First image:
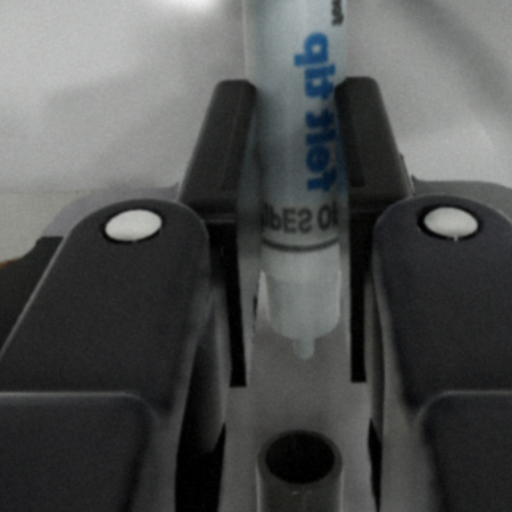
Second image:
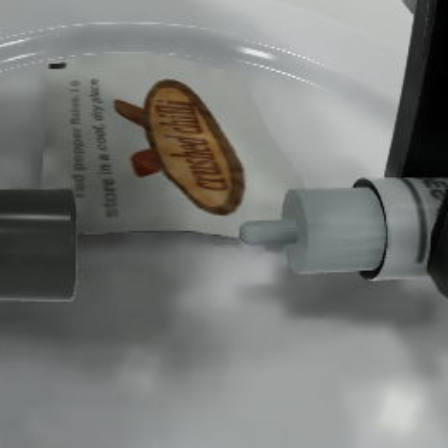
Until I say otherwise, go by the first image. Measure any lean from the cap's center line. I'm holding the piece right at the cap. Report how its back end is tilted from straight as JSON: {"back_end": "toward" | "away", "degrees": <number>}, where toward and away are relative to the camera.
{"back_end": "toward", "degrees": 7}
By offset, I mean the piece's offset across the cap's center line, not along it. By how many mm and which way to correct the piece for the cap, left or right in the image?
0.8 mm left
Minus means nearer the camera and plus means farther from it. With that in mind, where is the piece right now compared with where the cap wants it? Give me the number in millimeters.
-3.4 mm
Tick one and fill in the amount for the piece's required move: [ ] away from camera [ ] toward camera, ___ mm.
Away from camera, 3.4 mm
